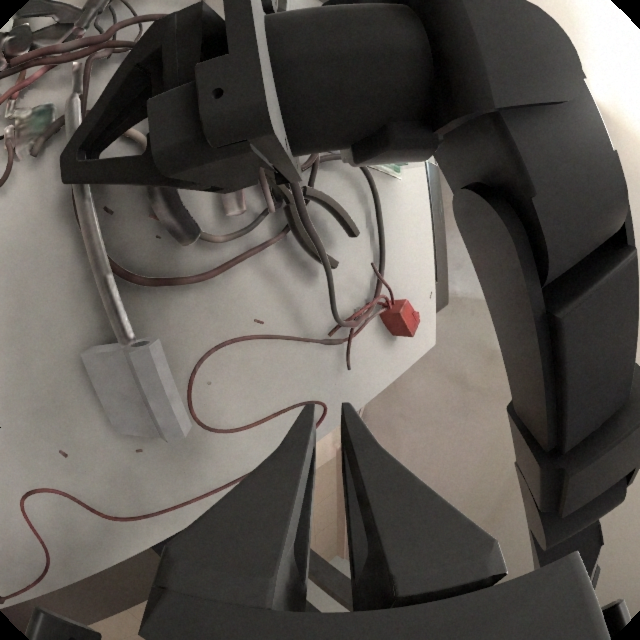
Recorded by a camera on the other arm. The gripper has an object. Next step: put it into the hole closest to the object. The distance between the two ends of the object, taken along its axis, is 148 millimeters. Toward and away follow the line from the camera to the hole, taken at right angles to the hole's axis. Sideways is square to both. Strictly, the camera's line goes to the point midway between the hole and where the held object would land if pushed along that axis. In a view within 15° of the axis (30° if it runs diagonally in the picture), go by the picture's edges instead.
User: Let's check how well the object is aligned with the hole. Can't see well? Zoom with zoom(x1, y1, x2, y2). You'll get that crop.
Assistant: zoom(60, 240, 200, 380)
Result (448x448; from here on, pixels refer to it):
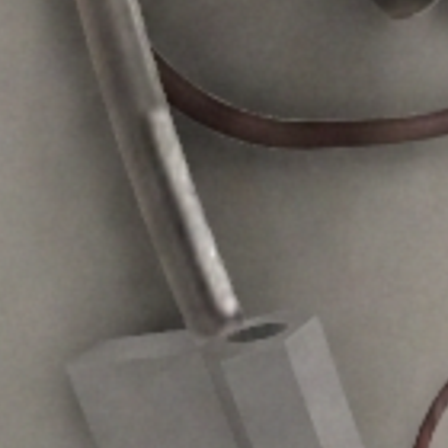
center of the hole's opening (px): [256, 332]
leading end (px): [222, 340]

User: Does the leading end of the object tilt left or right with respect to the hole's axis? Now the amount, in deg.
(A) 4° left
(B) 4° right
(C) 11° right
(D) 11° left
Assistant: B

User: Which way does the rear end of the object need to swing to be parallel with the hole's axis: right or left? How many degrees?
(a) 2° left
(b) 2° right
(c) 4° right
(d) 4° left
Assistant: c
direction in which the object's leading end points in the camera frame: [0.21, 0.92, 0.34]
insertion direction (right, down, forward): [0.13, 0.93, 0.33]
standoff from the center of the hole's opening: 2 mm
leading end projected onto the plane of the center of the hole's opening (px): [225, 350]
